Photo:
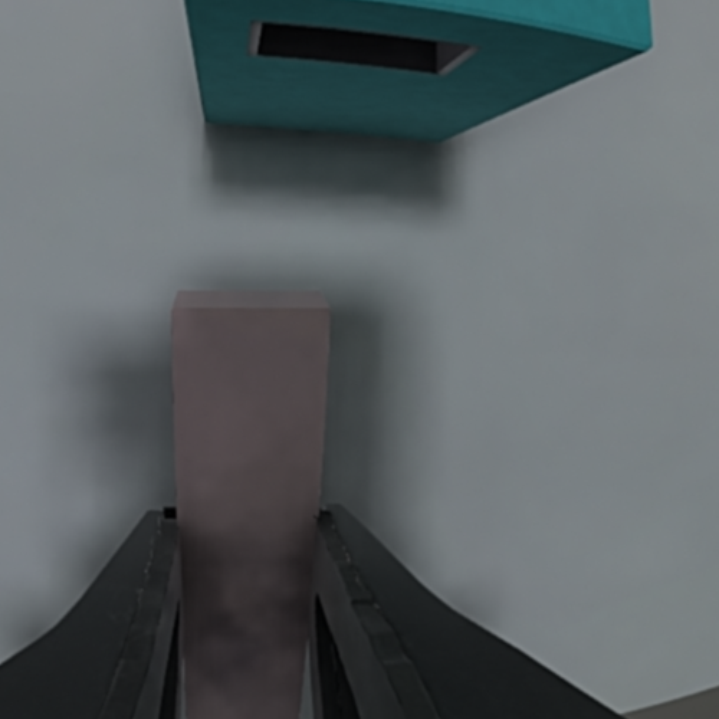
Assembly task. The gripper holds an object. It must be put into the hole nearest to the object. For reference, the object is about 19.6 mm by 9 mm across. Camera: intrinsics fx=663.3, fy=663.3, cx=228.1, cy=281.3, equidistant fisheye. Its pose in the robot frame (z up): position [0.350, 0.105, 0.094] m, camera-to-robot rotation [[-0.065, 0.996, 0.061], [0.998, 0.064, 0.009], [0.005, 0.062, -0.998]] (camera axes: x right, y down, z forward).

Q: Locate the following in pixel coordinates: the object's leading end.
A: (250, 298)

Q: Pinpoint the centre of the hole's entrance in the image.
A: (358, 49)

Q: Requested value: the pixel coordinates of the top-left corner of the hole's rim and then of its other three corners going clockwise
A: (261, 22), (471, 46), (437, 73), (256, 54)

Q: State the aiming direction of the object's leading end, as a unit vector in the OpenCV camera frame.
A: [0.00, -0.98, -0.22]

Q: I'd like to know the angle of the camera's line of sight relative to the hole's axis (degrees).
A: 73

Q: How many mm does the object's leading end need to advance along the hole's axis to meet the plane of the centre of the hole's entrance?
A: 30.4 mm

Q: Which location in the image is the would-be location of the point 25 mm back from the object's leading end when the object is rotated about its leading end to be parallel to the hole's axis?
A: (237, 482)

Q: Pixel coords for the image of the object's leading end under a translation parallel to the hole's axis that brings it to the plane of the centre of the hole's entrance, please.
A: (264, 66)

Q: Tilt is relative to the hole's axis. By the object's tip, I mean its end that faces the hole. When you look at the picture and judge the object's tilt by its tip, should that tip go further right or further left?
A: The tip should go further right.

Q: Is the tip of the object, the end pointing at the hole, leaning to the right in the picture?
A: No

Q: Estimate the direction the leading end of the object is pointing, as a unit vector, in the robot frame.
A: [-0.99, -0.06, 0.16]

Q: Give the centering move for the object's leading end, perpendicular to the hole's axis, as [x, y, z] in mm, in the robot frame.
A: [0.0, 10.2, 11.5]

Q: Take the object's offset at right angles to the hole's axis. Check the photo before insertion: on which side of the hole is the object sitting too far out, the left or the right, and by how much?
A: The left, 11.4 mm

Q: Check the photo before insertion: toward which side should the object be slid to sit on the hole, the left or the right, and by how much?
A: The right, 11.4 mm

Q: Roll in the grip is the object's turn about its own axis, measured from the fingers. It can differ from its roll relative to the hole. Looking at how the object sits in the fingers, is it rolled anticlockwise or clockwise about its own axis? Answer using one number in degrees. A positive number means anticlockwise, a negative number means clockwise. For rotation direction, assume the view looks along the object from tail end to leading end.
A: +1

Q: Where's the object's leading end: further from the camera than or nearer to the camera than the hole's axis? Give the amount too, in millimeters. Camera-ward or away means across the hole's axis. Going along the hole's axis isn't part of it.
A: 10.3 mm further

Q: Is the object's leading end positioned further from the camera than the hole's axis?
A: yes

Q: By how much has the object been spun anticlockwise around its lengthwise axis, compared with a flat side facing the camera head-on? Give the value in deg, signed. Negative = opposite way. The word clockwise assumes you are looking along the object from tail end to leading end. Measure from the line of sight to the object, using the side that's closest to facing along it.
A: -2

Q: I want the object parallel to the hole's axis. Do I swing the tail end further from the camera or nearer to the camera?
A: nearer

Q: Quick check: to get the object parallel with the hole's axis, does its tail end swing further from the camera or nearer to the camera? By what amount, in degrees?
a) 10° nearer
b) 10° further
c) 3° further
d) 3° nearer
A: a

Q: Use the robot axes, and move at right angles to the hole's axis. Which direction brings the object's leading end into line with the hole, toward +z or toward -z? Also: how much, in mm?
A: 11.5 mm +z

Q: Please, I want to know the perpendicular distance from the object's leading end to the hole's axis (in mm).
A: 15.3
